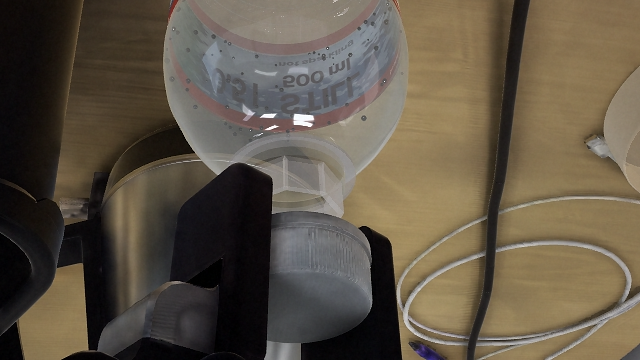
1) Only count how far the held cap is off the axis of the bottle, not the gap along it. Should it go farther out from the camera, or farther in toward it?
Farther out from the camera, 14.0 mm.
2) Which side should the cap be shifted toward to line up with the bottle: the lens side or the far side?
the far side
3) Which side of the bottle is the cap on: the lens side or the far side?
the lens side
